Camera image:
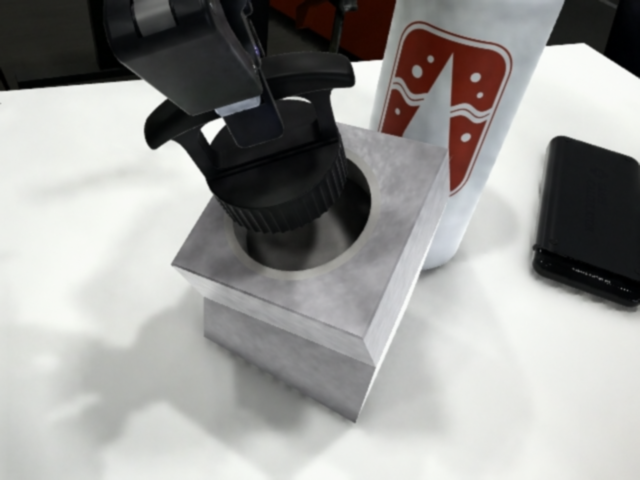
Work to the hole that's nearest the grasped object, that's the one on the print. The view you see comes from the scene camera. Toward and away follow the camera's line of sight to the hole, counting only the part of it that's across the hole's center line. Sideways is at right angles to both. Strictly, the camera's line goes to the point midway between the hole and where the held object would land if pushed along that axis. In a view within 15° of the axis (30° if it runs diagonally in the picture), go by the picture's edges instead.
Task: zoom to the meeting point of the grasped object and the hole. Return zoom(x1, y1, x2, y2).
zoom(190, 80, 450, 340)
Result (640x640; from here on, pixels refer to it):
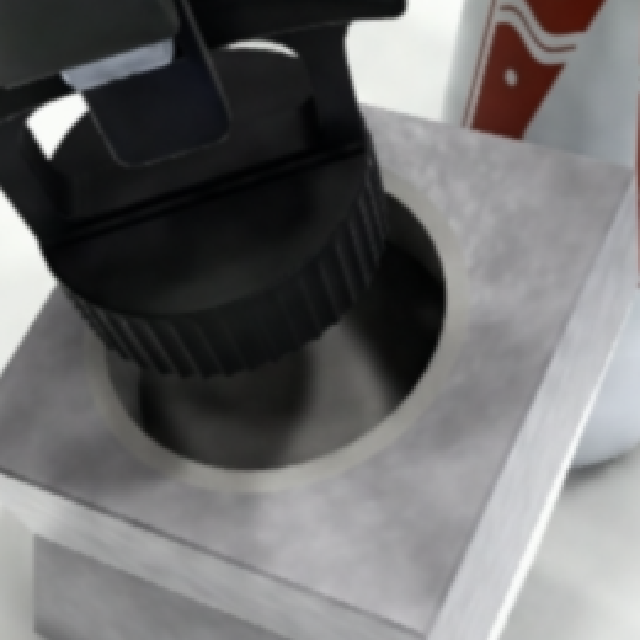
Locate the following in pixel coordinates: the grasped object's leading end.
(229, 242)
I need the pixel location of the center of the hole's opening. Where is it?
(271, 310)
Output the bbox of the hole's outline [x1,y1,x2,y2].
[104, 168, 445, 470]
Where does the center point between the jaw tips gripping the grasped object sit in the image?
(169, 85)
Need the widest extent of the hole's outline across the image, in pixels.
351
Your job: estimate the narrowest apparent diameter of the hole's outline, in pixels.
288
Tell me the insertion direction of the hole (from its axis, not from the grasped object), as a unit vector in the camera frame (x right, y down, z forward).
[0.21, 0.47, 0.86]
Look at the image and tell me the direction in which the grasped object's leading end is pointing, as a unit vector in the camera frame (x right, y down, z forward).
[0.23, 0.52, 0.82]
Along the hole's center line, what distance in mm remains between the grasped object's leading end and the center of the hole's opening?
4 mm
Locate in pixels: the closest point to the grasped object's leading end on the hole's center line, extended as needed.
(266, 300)
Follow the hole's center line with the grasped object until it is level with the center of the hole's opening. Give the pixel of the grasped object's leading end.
(234, 253)
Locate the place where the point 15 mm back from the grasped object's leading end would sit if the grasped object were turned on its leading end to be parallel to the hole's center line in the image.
(209, 200)
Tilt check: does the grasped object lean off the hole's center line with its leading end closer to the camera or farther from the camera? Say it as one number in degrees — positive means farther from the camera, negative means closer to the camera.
-4
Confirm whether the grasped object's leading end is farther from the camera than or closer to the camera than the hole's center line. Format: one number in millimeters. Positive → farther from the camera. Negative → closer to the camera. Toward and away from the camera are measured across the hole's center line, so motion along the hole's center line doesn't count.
17
